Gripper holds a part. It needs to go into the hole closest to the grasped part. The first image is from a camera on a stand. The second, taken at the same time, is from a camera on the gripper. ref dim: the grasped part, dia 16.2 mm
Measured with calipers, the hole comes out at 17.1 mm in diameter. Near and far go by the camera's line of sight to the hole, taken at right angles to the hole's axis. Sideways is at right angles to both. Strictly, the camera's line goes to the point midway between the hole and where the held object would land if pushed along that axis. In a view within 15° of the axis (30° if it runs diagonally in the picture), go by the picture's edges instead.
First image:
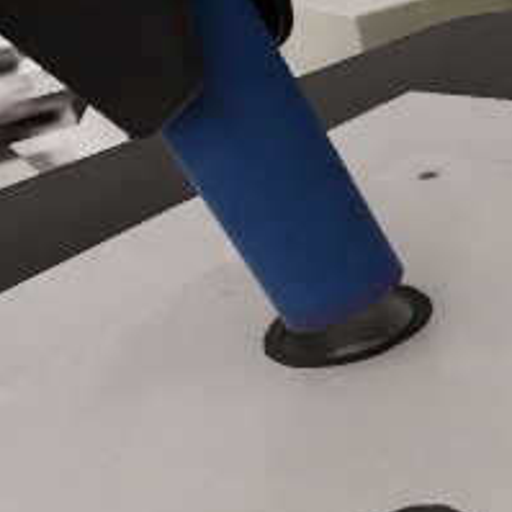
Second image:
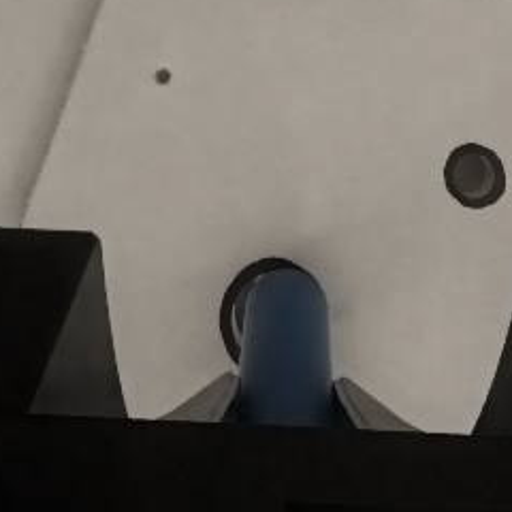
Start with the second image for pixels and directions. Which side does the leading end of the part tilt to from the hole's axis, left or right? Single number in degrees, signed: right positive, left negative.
0.0
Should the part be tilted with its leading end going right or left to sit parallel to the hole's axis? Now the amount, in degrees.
0.0 degrees
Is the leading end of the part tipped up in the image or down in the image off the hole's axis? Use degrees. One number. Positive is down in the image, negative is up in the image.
-15.0
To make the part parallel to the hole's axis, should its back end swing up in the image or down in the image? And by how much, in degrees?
15.0 degrees up
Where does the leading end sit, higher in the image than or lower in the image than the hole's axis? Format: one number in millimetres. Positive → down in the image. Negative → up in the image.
-2.9
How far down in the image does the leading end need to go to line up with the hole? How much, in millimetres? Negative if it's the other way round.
2.9
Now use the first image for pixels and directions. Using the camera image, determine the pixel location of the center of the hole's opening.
(347, 322)
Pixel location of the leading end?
(348, 299)
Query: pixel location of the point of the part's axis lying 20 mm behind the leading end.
(261, 158)
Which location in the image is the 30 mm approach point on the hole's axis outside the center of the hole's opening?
(275, 105)
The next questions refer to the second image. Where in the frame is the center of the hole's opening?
(274, 319)
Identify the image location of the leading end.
(287, 309)
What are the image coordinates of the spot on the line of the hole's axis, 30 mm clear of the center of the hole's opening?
(269, 366)
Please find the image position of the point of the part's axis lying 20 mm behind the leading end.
(285, 371)
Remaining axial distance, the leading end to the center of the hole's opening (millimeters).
5.2 mm
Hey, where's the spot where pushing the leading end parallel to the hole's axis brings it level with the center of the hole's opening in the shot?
(287, 303)
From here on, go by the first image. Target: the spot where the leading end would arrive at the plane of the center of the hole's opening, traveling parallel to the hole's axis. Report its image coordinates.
(359, 333)
